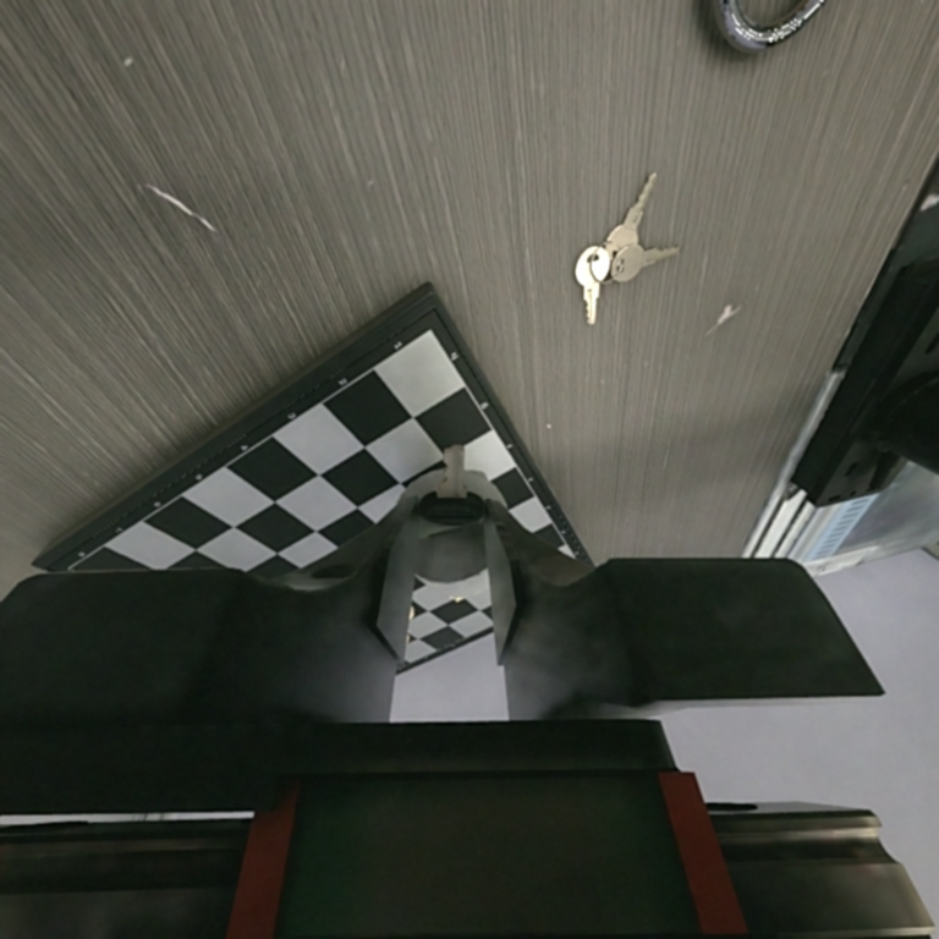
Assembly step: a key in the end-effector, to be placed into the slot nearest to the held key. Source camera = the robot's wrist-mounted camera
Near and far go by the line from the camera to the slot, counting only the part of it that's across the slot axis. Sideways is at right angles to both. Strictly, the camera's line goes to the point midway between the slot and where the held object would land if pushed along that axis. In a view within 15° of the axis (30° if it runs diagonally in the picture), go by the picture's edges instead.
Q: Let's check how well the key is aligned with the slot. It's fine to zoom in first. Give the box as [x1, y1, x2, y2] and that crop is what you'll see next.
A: [380, 430, 520, 570]
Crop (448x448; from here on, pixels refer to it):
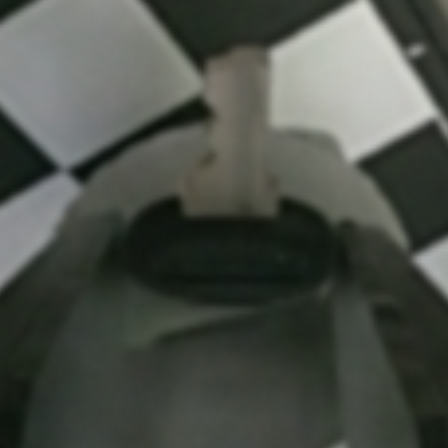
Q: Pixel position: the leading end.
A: [230, 287]
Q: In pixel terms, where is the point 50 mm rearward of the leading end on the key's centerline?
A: [230, 125]
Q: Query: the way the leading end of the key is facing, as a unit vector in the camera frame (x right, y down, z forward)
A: [-0.05, 0.44, 0.89]
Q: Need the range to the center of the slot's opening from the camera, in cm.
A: 16.2 cm
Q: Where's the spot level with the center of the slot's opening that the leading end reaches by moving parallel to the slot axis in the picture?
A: [231, 291]
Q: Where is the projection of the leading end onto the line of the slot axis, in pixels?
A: [218, 289]
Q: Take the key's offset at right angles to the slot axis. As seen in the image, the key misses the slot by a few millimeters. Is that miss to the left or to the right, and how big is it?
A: To the right, 1.5 mm
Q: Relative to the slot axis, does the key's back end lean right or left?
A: Right
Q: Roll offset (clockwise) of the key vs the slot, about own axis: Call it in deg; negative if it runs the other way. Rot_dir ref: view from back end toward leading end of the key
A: 11
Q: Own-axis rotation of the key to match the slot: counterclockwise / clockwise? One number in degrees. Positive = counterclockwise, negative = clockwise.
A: 11
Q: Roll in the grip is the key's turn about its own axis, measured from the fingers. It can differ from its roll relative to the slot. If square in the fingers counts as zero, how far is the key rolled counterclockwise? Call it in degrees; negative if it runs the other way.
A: -1
